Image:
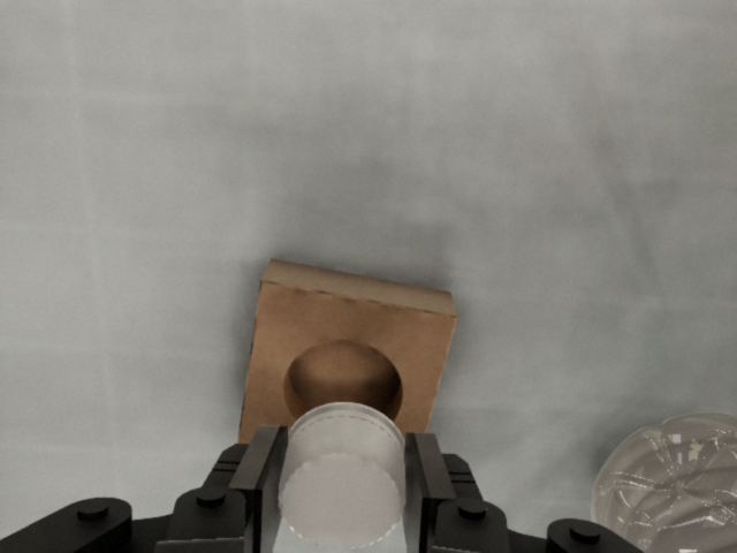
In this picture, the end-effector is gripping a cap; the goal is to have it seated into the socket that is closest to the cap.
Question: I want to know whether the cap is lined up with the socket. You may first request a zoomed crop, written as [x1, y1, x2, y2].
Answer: [240, 303, 490, 553]
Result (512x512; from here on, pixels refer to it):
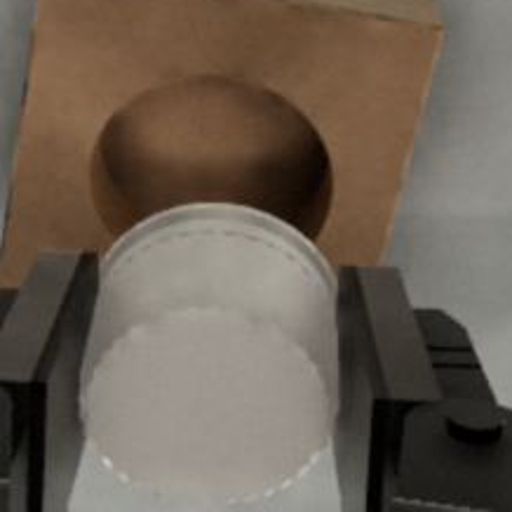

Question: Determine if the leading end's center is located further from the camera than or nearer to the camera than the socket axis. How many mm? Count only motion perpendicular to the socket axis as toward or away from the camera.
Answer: further, 4.1 mm

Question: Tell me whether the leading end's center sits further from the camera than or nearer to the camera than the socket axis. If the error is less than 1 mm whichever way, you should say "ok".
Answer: further
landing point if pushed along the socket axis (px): [223, 210]
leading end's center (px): [216, 315]
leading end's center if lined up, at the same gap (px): [202, 286]
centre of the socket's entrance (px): [211, 184]
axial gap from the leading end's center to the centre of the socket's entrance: 23.9 mm
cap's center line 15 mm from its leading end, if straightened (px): [210, 398]

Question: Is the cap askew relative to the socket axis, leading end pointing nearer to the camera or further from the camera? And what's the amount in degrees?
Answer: further, 3.5°

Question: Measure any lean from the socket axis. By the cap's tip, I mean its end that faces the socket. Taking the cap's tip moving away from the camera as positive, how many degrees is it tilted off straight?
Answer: 3.5°
